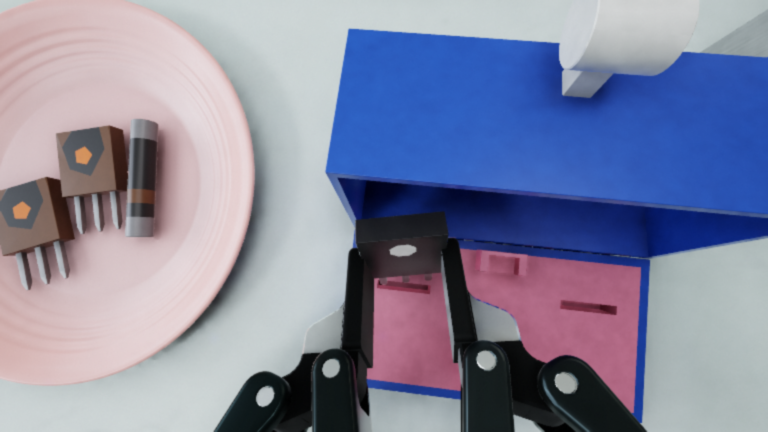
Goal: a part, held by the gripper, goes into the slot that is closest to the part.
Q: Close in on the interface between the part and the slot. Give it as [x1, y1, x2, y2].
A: [280, 180, 510, 410]
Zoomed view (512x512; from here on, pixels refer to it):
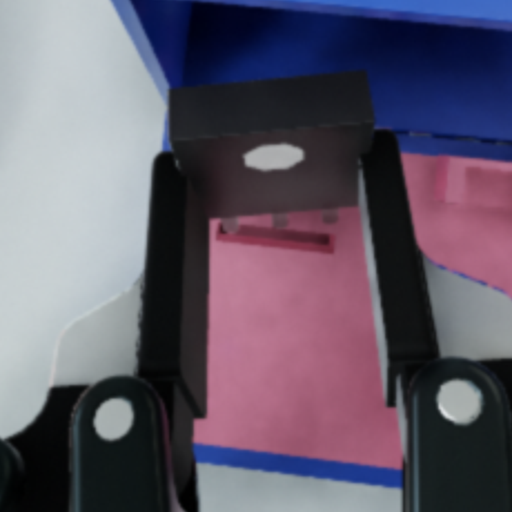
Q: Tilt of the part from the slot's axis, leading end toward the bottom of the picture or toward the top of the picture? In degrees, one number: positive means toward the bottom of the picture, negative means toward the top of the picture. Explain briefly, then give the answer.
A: Leading end at (280, 226)
50 mm back along its center line: (269, 116)
If it were straight, that would be at (286, 267)
The difference has a component of 147.9 px toward the top of the picture
At about 6.87 px/mm, that's 147.9 / 6.87 = 21.5 mm
Its tail end leans asin(21.5 / 50) = 25° that way, so its leading end points toward the bottom of the picture
So: 25
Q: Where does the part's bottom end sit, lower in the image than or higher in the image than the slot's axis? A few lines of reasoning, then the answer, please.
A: Leading end at (280, 226), slot at (275, 237)
Gap along the axis ≈ 1.9 mm
Pushed straight in, it lands at (280, 225)
Its miss has a component of 12.2 px toward the top of the picture
Scale that way ≈ 4.82 px/mm
Offset = 12.2 / 4.82 = 2.5 mm
So: higher
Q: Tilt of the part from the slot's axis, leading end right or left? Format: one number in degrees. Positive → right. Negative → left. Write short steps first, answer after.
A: Leading end at (280, 226)
50 mm back along its center line: (269, 116)
If it were straight, that would be at (286, 267)
The difference has a component of 15.1 px left
At about 6.83 px/mm, that's 15.1 / 6.83 = 2.2 mm
Its tail end leans asin(2.2 / 50) = 3° that way, so its leading end points right
So: 3
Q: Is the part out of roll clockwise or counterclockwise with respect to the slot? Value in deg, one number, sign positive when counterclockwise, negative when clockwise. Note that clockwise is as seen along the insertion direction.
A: 11
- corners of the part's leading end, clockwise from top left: (228, 226), (332, 217), (333, 226), (229, 235)
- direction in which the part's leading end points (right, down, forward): [0.09, 0.50, 0.86]
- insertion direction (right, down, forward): [0.05, 0.08, 1.00]
